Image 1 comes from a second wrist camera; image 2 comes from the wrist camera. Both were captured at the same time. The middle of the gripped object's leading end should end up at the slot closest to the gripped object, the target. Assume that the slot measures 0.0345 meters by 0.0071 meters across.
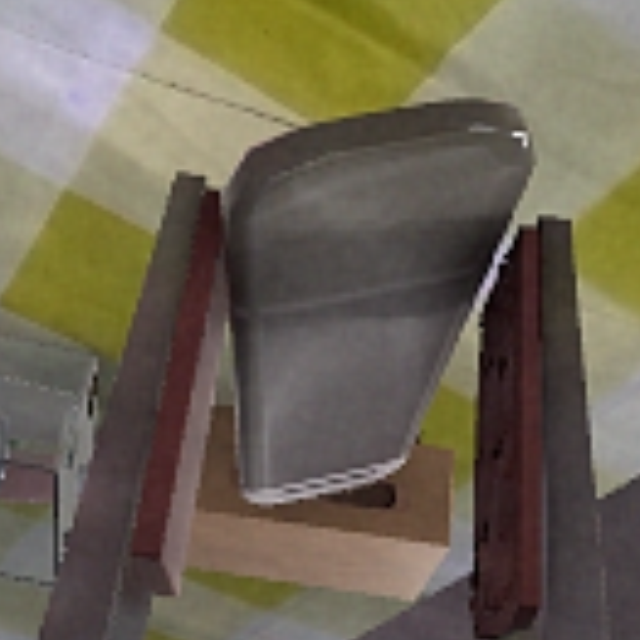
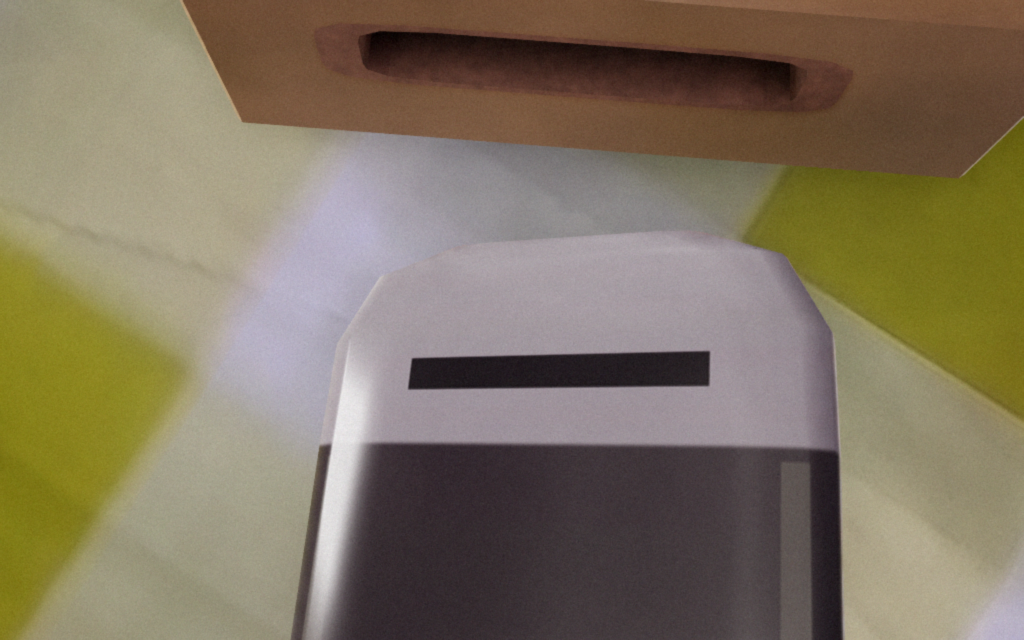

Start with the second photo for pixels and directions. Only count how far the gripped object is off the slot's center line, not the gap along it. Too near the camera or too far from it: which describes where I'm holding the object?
Too near the camera.
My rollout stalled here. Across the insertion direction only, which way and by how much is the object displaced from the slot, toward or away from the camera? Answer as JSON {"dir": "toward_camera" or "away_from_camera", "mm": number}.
{"dir": "toward_camera", "mm": 5.0}
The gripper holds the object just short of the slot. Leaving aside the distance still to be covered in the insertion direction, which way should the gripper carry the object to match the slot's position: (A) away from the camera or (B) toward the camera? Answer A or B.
A
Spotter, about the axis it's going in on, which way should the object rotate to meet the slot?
Clockwise
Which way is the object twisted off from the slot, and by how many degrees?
Counterclockwise, 21°
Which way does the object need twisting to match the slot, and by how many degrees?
Clockwise, 21°
